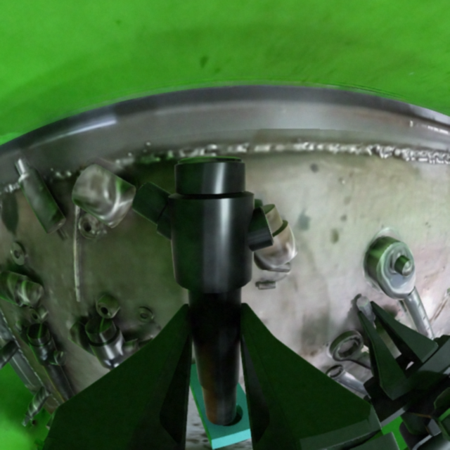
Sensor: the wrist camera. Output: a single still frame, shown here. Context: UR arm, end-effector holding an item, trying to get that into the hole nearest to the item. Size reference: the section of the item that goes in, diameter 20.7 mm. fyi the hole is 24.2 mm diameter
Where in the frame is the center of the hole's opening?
(226, 413)
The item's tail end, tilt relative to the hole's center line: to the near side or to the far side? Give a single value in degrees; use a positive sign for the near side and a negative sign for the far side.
1
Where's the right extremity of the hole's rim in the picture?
(243, 412)
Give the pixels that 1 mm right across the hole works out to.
1.3
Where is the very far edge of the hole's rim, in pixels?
(226, 400)
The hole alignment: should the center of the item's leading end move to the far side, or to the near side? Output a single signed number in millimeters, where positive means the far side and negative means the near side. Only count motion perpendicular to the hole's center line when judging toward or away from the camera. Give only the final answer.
5.8
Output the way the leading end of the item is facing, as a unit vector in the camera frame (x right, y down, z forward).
[0.02, 0.97, 0.23]
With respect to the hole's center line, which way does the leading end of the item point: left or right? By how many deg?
Right, 1°
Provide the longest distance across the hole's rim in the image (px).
33 px
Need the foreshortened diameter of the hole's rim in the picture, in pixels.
25 px
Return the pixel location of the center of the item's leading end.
(221, 413)
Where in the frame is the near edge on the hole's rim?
(226, 426)
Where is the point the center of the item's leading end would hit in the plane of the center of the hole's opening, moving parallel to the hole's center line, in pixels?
(221, 419)
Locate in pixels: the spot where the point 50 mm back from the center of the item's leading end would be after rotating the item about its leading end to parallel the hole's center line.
(220, 372)
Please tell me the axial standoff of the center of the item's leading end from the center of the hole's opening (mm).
8.8 mm
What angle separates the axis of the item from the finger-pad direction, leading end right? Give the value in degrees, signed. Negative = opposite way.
1
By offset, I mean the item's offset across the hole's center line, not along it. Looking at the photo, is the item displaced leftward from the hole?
Yes
